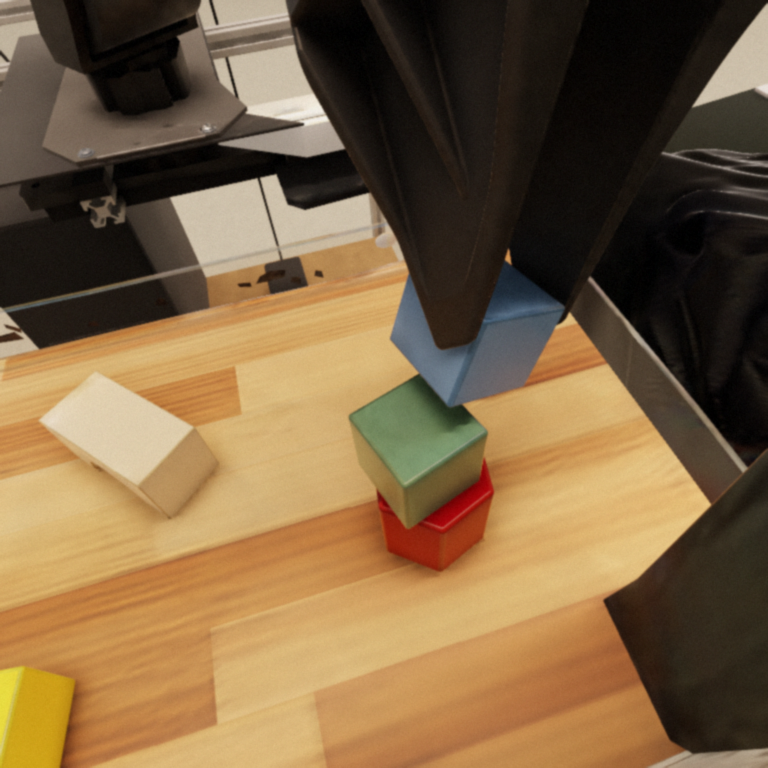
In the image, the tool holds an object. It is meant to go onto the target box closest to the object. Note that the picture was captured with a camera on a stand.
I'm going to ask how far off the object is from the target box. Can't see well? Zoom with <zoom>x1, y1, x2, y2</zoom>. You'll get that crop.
<zoom>350, 230, 660, 540</zoom>
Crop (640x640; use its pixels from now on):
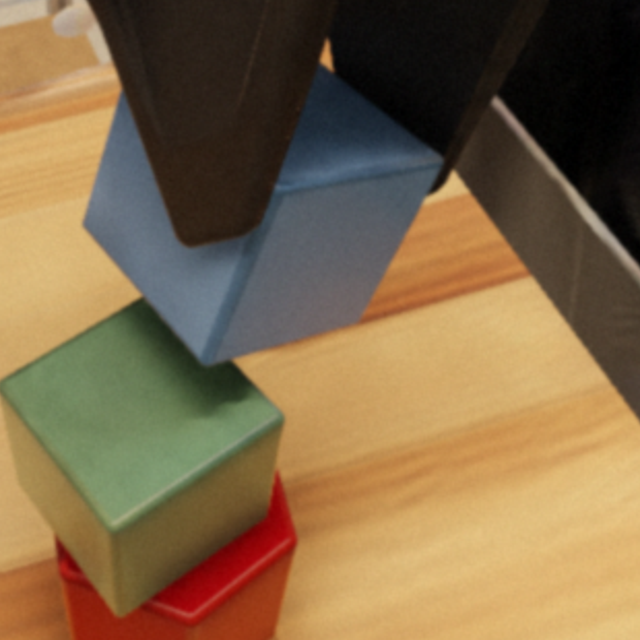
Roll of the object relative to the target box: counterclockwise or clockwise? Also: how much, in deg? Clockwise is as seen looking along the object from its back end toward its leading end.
Clockwise, 4 degrees
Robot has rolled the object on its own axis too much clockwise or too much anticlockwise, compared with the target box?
clockwise
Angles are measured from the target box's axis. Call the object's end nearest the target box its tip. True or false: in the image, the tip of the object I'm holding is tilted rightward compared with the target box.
False
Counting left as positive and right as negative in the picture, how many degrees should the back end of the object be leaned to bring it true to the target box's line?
15°
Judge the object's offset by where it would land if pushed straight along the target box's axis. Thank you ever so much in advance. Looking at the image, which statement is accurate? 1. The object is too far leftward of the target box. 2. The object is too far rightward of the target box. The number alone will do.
2
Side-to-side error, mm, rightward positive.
10.6 mm
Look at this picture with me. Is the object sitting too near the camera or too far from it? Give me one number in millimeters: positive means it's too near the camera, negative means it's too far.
-16.3 mm
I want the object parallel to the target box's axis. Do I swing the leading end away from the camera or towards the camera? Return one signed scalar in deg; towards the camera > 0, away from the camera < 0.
-14
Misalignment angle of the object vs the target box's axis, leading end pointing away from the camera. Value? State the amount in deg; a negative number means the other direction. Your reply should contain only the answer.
-14
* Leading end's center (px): (218, 276)
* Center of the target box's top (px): (137, 397)
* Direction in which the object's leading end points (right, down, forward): [-0.22, 0.74, 0.63]
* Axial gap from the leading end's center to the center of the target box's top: 0.67 cm
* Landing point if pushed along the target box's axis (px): (216, 305)
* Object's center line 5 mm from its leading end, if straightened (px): (219, 252)
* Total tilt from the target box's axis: 21 degrees
